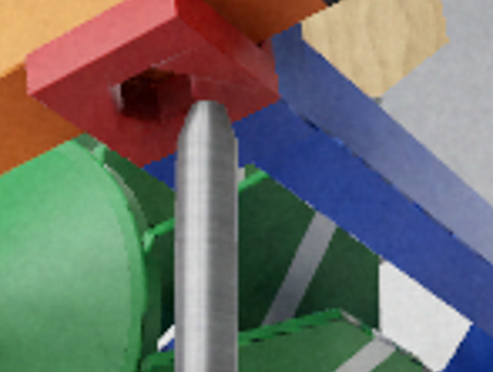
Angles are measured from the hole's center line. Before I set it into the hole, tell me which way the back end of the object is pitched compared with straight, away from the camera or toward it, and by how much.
Away from the camera by 14°
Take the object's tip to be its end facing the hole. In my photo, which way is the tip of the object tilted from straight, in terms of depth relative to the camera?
Toward the camera
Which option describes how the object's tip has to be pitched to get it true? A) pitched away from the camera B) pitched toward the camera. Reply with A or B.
A
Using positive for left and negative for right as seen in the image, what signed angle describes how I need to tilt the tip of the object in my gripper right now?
8°
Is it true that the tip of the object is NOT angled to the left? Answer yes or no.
yes
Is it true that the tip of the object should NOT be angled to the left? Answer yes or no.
no
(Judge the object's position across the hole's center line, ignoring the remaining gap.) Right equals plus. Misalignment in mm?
4.9 mm
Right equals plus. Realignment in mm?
-4.9 mm
